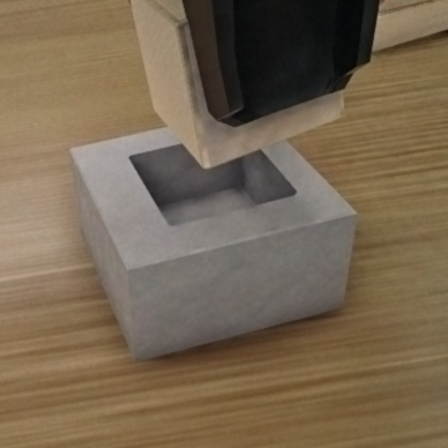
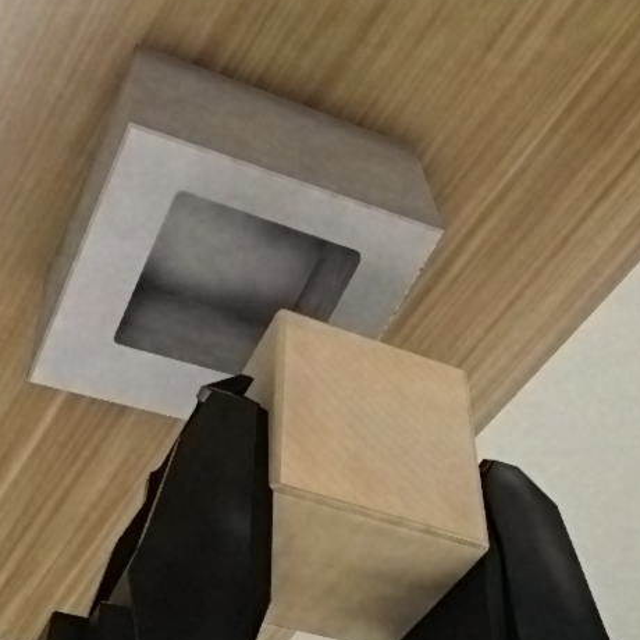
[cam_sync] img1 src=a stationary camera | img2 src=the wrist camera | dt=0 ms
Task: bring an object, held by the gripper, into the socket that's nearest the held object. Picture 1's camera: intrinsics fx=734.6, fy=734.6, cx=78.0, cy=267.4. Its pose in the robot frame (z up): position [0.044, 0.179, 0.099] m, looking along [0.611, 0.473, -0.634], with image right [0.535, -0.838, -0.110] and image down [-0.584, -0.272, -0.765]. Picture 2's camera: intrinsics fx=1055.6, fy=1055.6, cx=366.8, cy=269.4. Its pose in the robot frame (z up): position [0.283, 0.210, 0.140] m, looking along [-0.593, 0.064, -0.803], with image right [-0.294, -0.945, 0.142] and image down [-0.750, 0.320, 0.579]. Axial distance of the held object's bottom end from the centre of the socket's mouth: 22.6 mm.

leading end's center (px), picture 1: x=244, y=113
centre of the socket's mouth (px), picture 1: x=209, y=174
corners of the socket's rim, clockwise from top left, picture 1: x=126, y=155, x=243, y=129, x=302, y=194, x=169, y=226
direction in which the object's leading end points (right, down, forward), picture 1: [0.26, 0.75, 0.60]
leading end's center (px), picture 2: x=335, y=402
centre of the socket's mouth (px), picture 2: x=238, y=297
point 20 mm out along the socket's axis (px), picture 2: x=243, y=377
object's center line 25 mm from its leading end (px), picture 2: x=337, y=544
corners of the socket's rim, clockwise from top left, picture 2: x=177, y=189, x=368, y=251, x=289, y=390, x=109, y=342
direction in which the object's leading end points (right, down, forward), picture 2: [-0.03, -0.67, 0.75]
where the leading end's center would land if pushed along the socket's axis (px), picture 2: x=319, y=311
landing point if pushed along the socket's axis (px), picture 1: x=240, y=202
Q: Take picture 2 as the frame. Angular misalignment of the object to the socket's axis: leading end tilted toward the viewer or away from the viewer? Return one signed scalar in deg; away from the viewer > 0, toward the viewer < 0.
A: -5.7
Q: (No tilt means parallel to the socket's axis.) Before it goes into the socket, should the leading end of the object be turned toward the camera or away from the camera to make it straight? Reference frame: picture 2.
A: away
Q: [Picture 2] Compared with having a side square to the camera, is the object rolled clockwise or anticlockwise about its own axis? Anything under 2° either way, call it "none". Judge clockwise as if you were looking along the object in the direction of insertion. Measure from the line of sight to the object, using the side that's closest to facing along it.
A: clockwise
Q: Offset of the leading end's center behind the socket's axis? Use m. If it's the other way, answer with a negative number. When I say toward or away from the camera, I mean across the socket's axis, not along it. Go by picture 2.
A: 0.005
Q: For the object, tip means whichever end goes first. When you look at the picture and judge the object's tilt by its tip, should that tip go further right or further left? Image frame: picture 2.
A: The tip should go further left.
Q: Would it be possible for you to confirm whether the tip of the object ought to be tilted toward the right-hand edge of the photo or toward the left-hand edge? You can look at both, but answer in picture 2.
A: It ought to be tilted toward the left-hand edge.
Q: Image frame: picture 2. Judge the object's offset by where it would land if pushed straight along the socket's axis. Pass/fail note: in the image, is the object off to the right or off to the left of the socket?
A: Off to the right
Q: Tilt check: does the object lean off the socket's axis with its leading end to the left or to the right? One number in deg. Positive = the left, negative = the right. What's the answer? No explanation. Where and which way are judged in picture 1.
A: -8.7
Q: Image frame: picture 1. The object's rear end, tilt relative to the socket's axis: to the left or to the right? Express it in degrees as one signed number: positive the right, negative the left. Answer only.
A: -8.7
